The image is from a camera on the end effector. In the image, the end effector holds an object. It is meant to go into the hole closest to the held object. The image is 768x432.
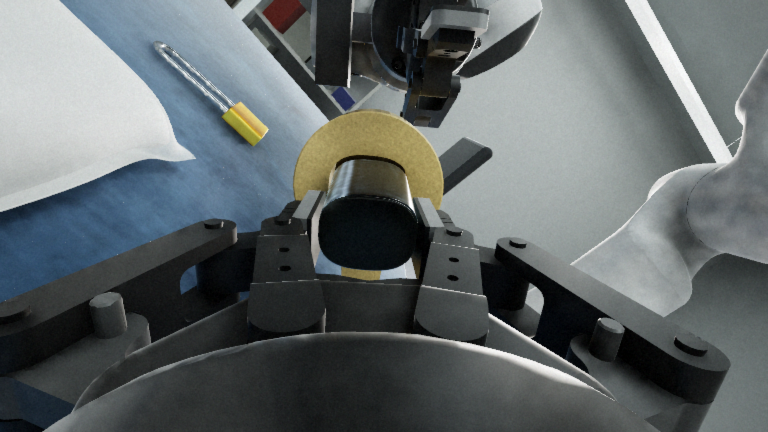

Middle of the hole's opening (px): [368, 189]
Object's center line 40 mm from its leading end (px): [368, 224]
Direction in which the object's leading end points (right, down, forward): [-0.03, -0.40, 0.92]
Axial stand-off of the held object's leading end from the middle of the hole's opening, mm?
Can't tell exactly from nearly end-on: roughly 0 to 10 mm. A look from the side would help.
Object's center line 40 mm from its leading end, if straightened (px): [367, 215]
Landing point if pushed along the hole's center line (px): [369, 190]
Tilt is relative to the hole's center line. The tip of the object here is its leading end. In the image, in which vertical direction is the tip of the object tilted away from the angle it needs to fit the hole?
Up
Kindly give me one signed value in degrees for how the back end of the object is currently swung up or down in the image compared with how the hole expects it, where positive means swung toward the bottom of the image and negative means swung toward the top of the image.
+6°
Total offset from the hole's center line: 0.6 mm
